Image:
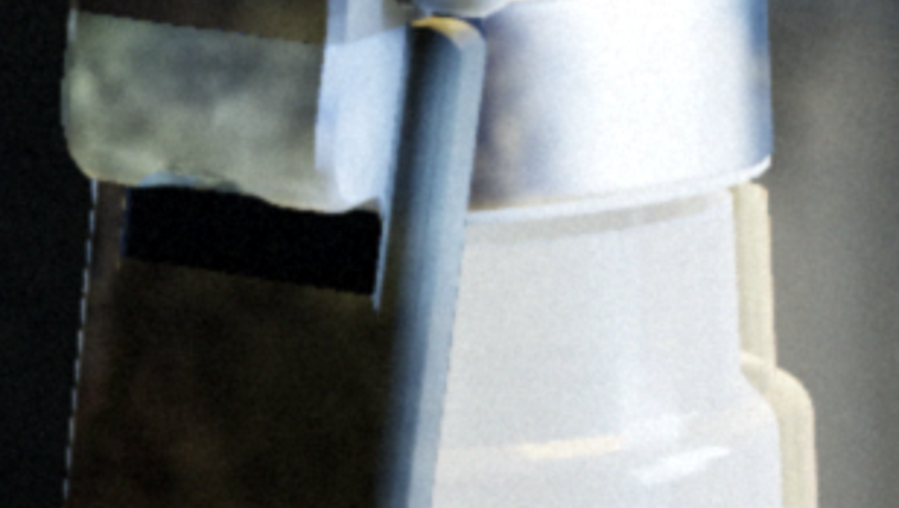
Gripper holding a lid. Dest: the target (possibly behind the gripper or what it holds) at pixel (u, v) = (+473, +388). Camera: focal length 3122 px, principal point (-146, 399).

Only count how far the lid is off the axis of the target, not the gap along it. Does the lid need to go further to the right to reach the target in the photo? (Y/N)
Y

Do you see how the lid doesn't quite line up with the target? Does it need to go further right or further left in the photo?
It needs to go further right.

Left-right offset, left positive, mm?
2.2 mm
